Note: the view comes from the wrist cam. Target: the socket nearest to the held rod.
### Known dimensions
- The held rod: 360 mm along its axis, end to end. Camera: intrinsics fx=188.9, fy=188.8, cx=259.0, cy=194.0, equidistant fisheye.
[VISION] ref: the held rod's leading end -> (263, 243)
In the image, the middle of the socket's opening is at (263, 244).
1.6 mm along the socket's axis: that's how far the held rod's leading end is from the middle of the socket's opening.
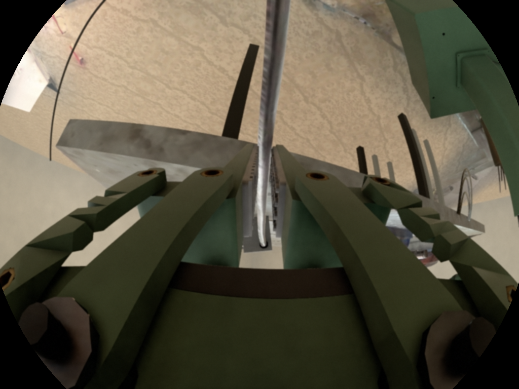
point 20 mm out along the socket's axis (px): (263, 243)
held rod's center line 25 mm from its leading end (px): (263, 239)
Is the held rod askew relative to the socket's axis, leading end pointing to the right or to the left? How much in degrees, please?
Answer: left, 1 degree
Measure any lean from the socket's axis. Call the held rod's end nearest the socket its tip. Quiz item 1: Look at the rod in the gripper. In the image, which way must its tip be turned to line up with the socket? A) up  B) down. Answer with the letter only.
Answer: A
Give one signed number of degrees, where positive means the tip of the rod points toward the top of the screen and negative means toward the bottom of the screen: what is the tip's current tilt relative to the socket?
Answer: -11
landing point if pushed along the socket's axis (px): (263, 243)
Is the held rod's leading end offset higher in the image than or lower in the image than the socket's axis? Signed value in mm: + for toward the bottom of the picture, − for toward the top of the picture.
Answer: -0.8
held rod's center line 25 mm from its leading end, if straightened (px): (263, 242)
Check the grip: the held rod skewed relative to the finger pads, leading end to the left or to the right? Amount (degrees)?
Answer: 0 degrees
